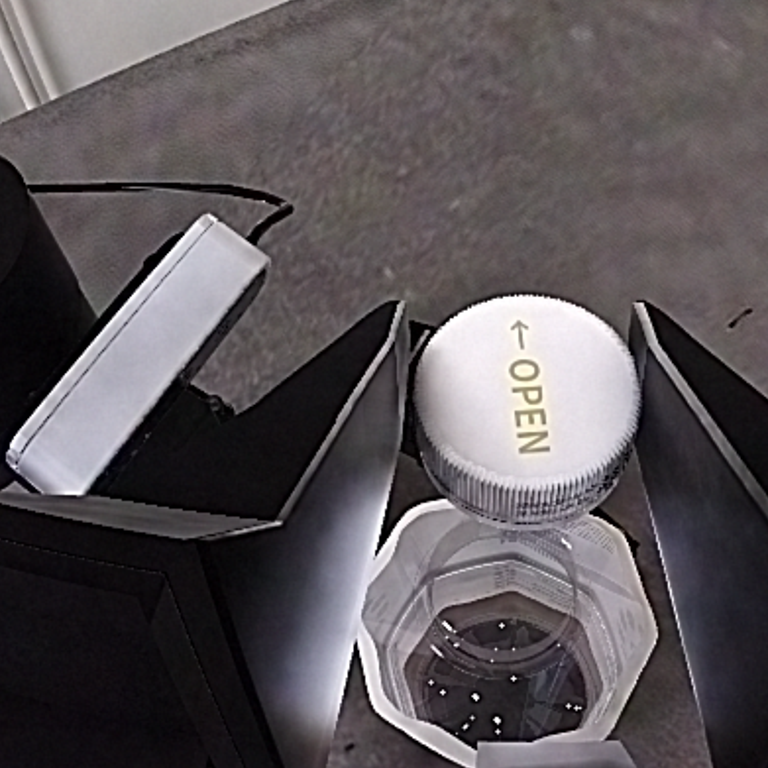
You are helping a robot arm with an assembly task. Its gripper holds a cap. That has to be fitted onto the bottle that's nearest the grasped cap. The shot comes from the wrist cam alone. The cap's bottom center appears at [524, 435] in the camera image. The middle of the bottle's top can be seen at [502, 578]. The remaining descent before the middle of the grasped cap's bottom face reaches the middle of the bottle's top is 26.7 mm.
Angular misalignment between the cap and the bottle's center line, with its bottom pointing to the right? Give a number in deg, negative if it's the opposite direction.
-2
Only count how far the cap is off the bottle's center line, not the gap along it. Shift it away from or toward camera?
Toward
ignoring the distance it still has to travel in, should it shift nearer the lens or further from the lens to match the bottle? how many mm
nearer the lens, 15.1 mm
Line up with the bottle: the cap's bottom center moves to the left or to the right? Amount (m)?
Left, 0.0030 m
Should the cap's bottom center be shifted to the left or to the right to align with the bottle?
Left
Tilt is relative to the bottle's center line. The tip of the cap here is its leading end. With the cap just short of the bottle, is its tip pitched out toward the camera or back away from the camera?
Out toward the camera
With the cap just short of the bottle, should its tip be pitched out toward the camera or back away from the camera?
Back away from the camera
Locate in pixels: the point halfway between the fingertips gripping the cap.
[525, 328]
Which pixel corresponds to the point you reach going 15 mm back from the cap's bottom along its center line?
[529, 384]
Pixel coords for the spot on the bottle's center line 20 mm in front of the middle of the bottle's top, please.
[501, 547]
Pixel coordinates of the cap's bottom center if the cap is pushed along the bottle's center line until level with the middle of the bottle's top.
[521, 495]
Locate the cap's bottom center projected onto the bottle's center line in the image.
[501, 534]
